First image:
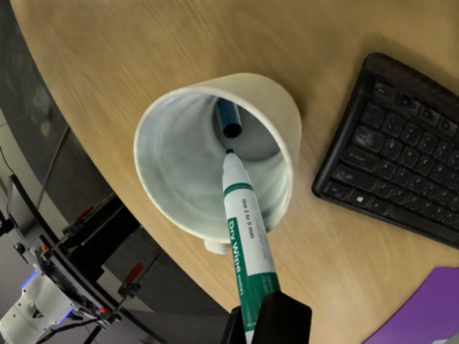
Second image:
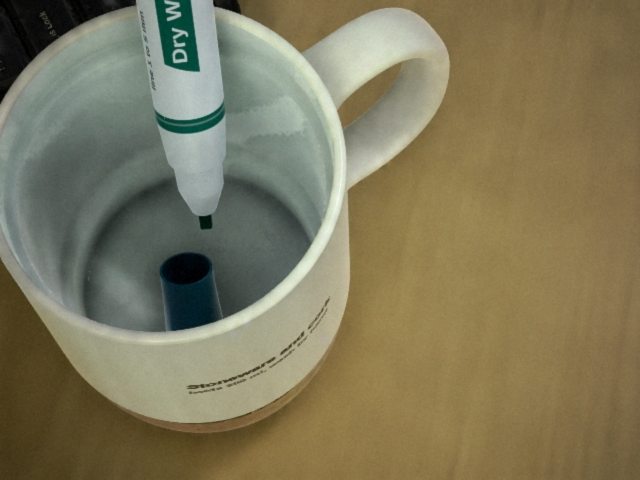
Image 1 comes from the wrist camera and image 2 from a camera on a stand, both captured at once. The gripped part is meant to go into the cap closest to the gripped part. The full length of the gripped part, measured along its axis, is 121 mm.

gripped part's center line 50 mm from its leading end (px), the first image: (243, 210)

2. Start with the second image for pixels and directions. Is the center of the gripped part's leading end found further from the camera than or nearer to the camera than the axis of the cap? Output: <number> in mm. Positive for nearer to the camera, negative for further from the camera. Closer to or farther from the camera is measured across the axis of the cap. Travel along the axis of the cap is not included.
-0.1
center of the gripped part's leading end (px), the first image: (230, 149)

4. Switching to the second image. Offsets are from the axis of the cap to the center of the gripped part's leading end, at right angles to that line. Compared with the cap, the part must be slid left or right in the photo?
Left
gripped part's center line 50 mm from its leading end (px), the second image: (184, 71)
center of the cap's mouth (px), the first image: (232, 130)
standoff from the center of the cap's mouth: 12.3 mm
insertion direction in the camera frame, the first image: [-0.14, -0.72, 0.68]
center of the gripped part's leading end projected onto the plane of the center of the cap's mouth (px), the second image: (212, 264)
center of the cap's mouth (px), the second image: (186, 268)
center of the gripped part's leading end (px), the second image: (207, 229)
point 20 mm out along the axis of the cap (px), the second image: (176, 210)
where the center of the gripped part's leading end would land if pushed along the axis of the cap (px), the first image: (227, 138)

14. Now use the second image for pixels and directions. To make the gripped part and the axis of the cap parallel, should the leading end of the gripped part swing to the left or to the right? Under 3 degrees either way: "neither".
neither
